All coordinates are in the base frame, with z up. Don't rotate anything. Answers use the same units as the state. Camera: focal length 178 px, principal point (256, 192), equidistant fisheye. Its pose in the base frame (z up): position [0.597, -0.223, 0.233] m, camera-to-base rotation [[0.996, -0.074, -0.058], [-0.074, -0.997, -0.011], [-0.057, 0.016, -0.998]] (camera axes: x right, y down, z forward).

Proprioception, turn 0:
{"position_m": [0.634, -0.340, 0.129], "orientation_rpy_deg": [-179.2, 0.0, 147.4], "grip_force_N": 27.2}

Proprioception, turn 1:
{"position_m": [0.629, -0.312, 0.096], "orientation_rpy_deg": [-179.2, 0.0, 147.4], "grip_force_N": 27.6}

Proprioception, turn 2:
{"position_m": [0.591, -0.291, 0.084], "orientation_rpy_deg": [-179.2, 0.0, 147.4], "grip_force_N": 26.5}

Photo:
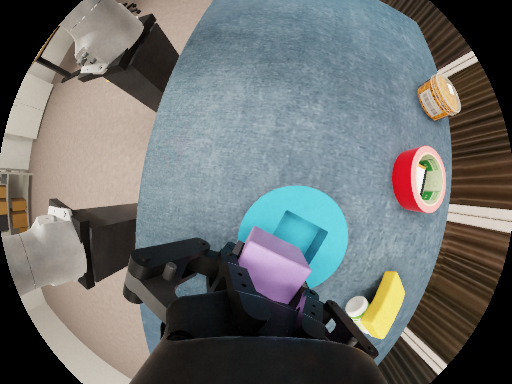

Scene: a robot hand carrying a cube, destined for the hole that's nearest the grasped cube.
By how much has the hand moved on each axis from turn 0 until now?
[-0.043, 0.049, -0.045]
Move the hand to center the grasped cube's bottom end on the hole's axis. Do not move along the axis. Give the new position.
[0.625, -0.285, 0.084]
